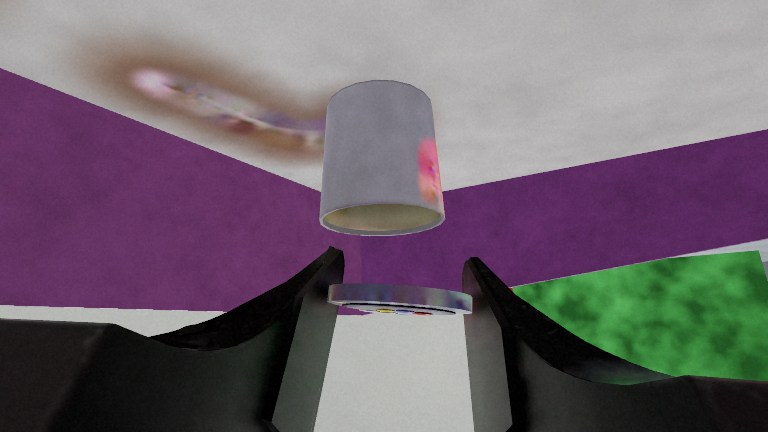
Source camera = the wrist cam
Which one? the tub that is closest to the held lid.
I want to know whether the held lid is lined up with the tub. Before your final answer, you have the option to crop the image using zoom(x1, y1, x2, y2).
zoom(310, 170, 520, 380)
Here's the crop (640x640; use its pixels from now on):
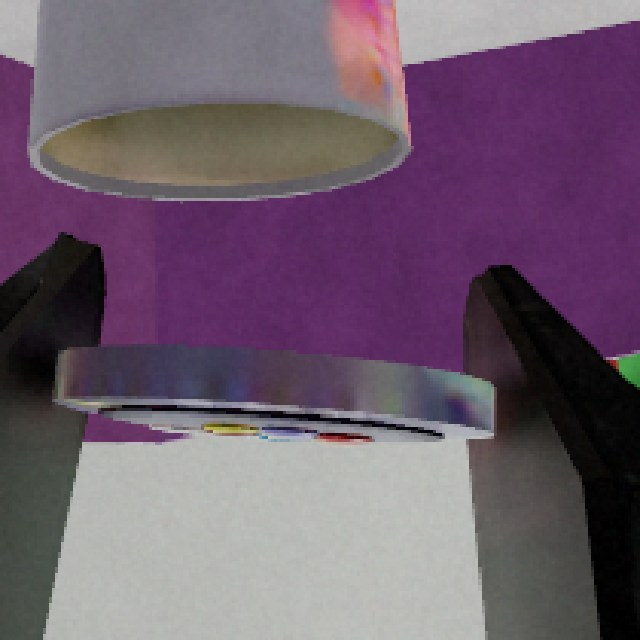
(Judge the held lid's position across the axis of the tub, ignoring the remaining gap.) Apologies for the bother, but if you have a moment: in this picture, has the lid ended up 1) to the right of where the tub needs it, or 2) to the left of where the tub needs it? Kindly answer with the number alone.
1
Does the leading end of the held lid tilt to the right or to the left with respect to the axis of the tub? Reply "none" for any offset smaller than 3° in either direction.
right
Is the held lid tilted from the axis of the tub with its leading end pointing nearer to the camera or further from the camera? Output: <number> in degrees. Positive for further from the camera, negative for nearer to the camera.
0
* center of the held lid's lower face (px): (272, 375)
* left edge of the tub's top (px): (98, 162)
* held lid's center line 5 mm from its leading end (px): (269, 421)
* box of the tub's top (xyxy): [98, 123, 341, 187]
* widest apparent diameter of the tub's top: 242 px
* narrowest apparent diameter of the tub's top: 63 px
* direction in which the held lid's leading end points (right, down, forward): [0.07, -0.96, 0.28]
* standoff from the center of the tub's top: 25 mm
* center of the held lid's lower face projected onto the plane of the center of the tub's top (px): (264, 157)
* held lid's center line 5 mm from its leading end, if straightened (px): (274, 421)
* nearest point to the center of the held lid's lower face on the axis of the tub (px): (225, 376)
